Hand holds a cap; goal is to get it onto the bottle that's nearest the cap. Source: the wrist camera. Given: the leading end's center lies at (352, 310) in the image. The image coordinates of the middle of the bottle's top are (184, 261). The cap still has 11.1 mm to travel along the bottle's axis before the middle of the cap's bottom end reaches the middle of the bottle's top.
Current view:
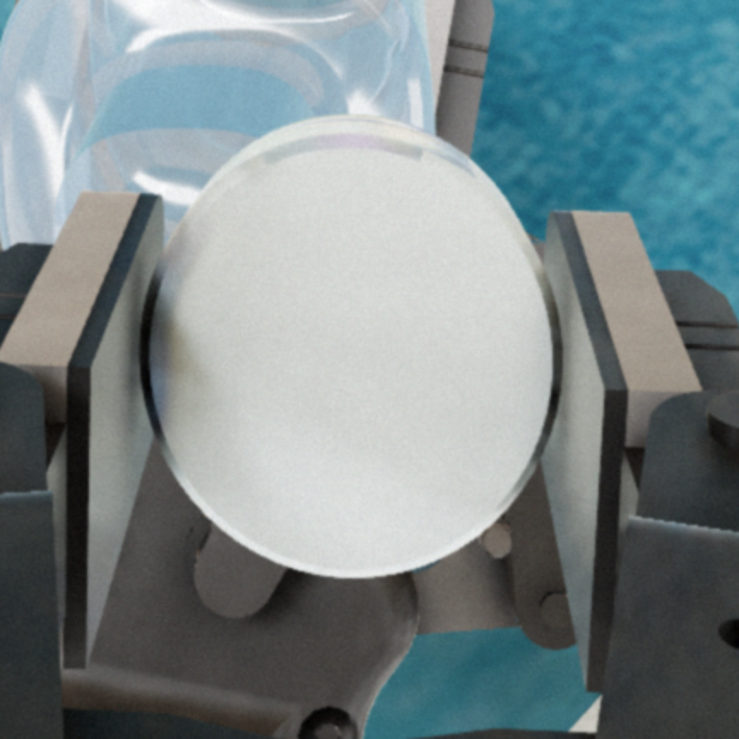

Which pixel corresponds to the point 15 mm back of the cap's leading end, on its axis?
(352, 349)

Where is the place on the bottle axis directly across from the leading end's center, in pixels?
(171, 311)

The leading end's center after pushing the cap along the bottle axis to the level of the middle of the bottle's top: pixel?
(354, 260)

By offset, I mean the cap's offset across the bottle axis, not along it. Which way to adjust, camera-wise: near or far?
Far.

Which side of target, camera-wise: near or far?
Near.

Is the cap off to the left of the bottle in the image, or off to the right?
It's off to the right.

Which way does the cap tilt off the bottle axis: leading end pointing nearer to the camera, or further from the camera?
further

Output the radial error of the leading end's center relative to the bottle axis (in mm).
16.1 mm
